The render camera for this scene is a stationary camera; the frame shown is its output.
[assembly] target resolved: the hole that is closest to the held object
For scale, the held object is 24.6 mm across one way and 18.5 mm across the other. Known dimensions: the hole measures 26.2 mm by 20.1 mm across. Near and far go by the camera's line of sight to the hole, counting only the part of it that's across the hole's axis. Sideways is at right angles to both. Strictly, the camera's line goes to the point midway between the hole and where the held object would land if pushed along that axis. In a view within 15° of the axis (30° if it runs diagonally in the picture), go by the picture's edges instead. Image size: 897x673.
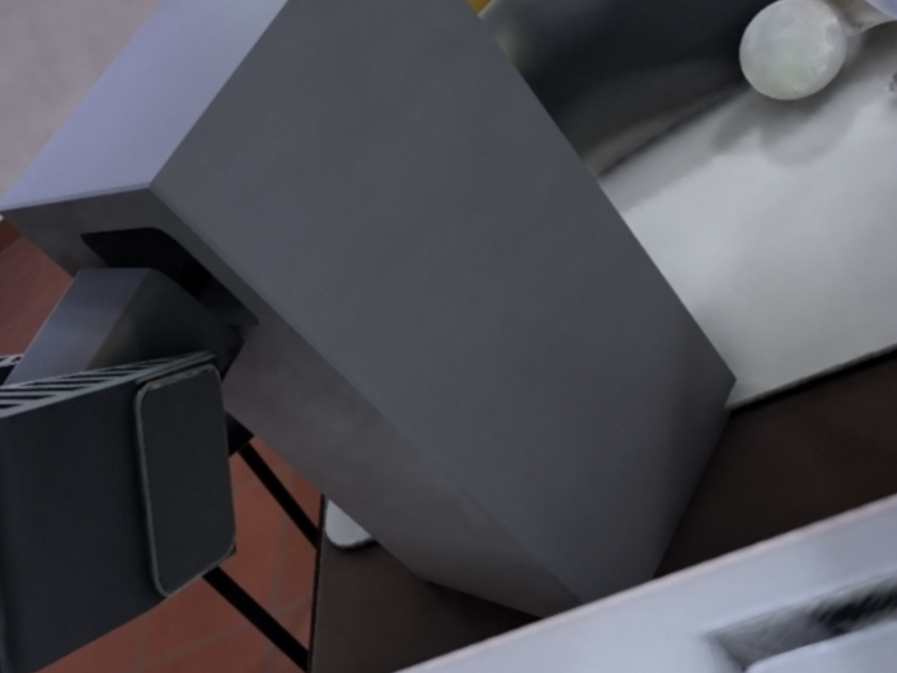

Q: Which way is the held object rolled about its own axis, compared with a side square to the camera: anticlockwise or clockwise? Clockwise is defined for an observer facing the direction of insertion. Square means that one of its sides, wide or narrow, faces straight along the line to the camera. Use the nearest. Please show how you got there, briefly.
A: Across its leading end, its midline runs from (113, 268) to (204, 340)
Square to the camera, that would run from (105, 272) to (215, 338)
So it's rolled about 26° clockwise
=> Clockwise
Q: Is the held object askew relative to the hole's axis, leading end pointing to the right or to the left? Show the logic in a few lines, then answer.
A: Leading end at (160, 305)
10 mm back along its center line: (125, 364)
If it were straight, that would be at (121, 361)
The difference has a component of 4.9 px to the right
At about 7.2 px/mm, that's 4.9 / 7.2 = 0.7 mm
Its tail end leans asin(0.7 / 10) = 4° that way, so its leading end points to the left
=> Left
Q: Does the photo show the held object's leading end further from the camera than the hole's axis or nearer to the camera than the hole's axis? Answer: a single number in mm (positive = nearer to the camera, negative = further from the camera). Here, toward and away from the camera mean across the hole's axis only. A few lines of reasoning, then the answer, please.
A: Leading end at (160, 305), hole at (167, 278)
Gap along the axis ≈ 1.7 mm
Pushed straight in, it lands at (167, 296)
Its miss has a component of 14.5 px further from the camera
Scale that way ≈ 2.13 px/mm
Offset = 14.5 / 2.13 = 6.8 mm
=> -6.8
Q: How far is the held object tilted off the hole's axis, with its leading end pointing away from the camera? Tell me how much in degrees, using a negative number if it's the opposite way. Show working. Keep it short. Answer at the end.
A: Leading end at (160, 305)
10 mm back along its center line: (125, 364)
If it were straight, that would be at (121, 361)
The difference has a component of 0.3 px further from the camera
At about 1.6 px/mm, that's 0.3 / 1.6 = 0.2 mm
Its tail end leans asin(0.2 / 10) = 1° that way, so its leading end points nearer to the camera
=> -1
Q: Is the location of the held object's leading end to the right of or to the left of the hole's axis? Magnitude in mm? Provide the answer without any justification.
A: 1.5 mm right
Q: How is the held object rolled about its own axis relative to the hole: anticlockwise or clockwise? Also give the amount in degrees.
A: 2° clockwise
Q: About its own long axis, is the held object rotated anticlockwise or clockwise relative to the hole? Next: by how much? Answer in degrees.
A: 2° clockwise
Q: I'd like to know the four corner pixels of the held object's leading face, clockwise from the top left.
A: (74, 268), (158, 267), (252, 345), (162, 337)
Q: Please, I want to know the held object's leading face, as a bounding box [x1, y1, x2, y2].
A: [74, 267, 252, 345]
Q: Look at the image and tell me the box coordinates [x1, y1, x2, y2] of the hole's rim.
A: [73, 225, 267, 326]
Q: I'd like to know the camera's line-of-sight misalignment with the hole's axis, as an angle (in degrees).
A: 72
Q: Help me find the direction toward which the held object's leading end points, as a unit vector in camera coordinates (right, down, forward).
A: [0.46, -0.84, 0.29]
